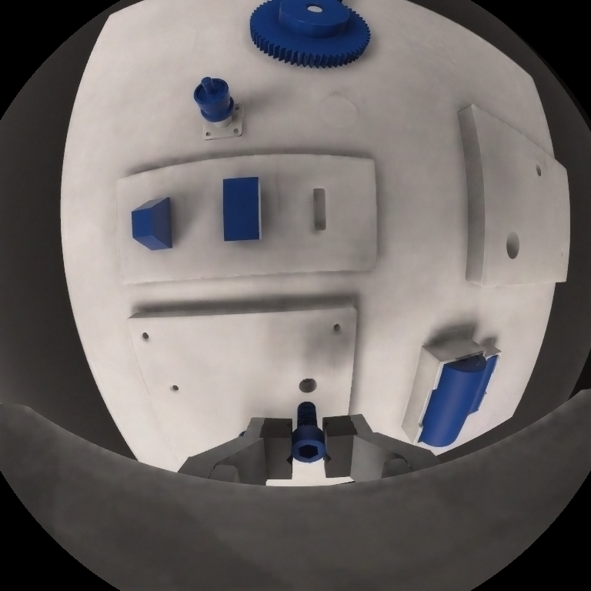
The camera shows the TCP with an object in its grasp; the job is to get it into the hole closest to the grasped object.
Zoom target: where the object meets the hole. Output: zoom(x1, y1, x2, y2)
zoom(250, 360, 370, 480)
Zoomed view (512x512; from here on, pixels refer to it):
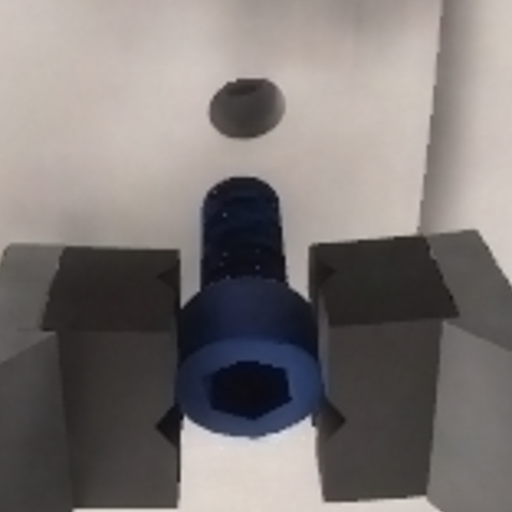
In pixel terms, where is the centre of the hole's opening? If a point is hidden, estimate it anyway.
(247,109)
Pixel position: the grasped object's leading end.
(240,204)
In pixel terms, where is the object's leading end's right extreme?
(278,197)
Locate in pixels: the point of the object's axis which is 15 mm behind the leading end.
(244,294)
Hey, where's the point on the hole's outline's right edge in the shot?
(285,100)
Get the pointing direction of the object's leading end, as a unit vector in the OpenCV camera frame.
[0.02, -0.12, 0.99]
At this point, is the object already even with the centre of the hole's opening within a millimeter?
no
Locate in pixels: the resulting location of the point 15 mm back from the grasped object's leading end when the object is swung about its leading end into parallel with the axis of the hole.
(262,308)
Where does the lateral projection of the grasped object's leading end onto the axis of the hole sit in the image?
(269,195)
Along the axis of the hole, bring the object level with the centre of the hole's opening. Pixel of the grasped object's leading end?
(222,117)
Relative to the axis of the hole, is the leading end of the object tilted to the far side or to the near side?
far side
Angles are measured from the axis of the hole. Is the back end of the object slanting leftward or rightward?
It slants leftward.
